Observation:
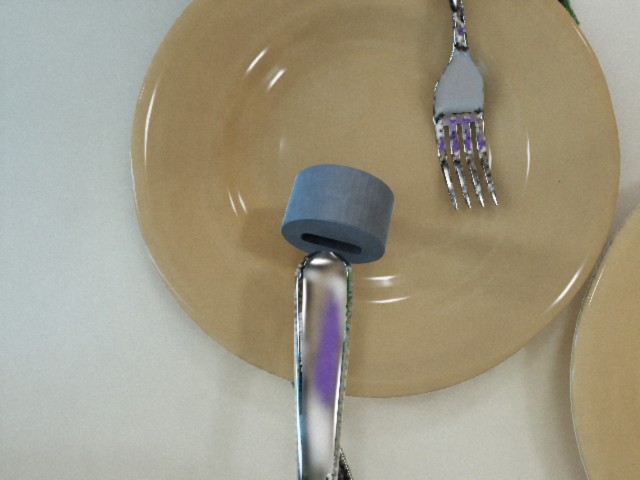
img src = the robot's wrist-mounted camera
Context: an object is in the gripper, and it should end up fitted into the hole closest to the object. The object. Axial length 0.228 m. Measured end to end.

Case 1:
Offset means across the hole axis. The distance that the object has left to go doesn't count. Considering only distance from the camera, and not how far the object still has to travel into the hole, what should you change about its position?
Move it farther from the camera

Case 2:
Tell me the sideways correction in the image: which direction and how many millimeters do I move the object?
Right, 1 mm

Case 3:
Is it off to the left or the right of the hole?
left

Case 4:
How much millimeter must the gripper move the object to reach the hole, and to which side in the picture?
1 mm to the right

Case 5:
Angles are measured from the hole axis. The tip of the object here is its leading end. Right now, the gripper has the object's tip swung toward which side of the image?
Left

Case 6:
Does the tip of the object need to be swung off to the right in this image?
Yes.

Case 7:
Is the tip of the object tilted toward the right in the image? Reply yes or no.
no

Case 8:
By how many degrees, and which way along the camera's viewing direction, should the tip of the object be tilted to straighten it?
3° away from the camera

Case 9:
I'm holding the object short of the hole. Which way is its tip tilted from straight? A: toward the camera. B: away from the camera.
A
